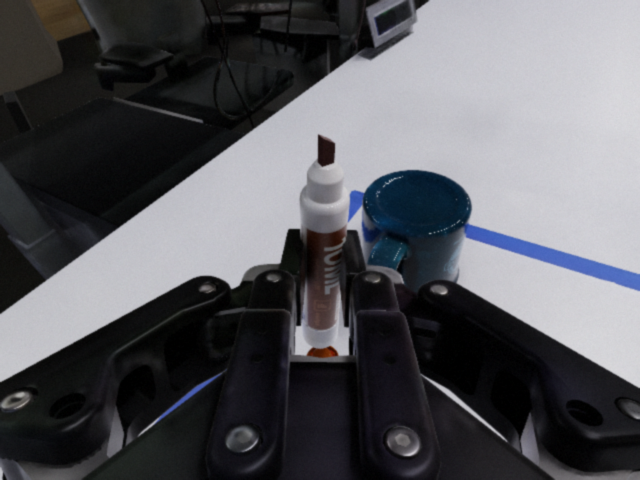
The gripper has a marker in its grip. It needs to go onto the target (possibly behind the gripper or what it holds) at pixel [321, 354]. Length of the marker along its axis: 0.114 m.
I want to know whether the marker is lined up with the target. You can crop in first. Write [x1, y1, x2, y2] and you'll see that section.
[270, 290, 390, 410]
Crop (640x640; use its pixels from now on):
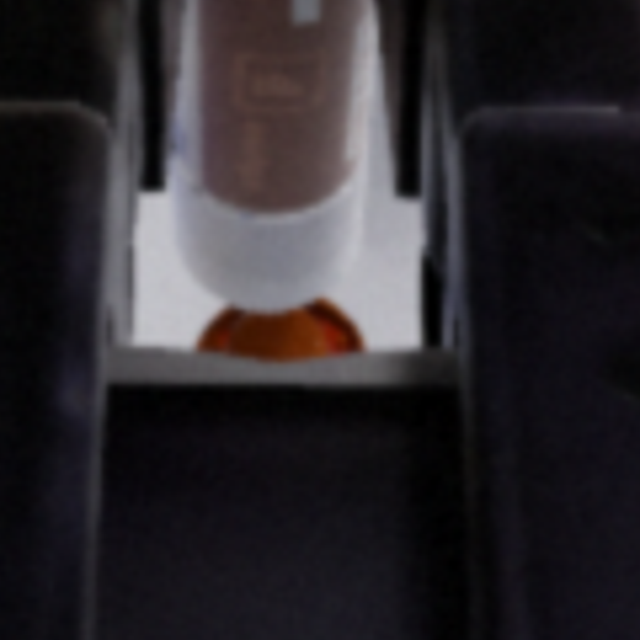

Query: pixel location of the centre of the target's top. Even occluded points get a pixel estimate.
(275, 342)

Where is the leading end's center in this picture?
(267, 228)

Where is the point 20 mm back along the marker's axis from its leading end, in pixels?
(271, 111)

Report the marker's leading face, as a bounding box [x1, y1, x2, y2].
[174, 147, 360, 313]

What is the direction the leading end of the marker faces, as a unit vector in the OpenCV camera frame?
[-0.02, 0.69, 0.72]

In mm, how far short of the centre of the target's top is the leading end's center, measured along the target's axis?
18.5 mm

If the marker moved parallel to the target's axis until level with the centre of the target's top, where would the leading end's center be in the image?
(280, 327)

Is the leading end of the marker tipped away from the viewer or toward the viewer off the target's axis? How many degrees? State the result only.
Away, 2.8°

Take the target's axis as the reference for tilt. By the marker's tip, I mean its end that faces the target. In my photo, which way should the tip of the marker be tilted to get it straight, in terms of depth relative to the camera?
Toward the camera

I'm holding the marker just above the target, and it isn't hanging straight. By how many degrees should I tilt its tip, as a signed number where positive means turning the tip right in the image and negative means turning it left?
5.1°

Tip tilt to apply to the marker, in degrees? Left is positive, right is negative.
-5.1°

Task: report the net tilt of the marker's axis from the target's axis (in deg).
5.8°
